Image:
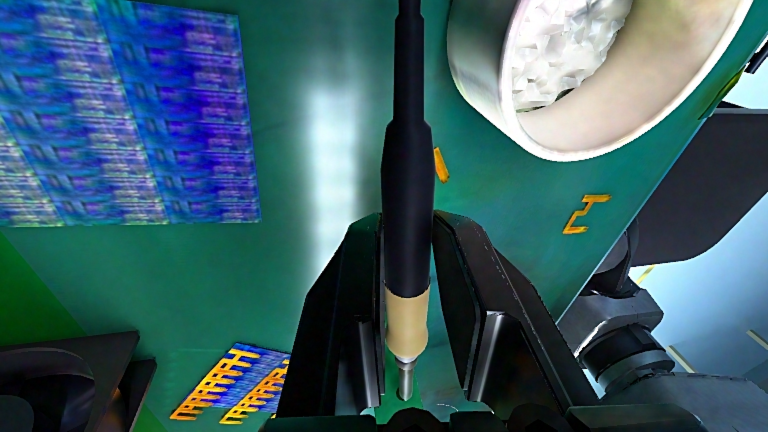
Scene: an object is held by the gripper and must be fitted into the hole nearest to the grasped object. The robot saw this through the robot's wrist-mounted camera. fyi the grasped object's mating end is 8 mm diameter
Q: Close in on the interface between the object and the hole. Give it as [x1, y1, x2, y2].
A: [350, 332, 450, 432]
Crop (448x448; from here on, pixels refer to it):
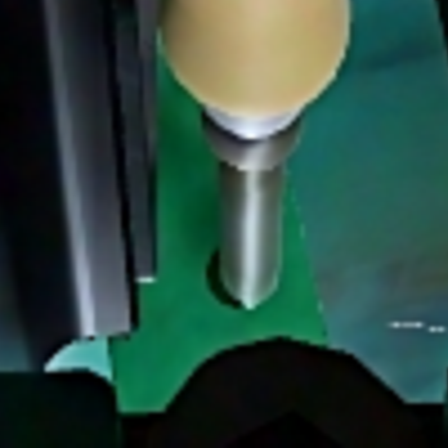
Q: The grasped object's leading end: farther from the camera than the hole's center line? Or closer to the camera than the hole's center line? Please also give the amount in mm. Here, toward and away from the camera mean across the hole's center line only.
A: 4.6 mm closer
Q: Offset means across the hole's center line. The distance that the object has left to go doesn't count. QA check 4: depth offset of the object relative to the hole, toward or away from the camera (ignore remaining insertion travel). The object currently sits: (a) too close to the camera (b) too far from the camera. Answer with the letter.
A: a
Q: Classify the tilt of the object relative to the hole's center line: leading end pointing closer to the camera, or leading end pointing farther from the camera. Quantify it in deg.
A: 2.0° farther
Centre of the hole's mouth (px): [236, 274]
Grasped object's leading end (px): [249, 303]
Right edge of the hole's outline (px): [267, 275]
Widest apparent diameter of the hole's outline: 66 px
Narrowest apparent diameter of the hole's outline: 61 px
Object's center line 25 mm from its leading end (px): [250, 231]
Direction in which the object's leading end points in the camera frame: [0.04, 0.76, 0.65]
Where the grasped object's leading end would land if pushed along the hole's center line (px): [249, 309]
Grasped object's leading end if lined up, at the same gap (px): [236, 268]
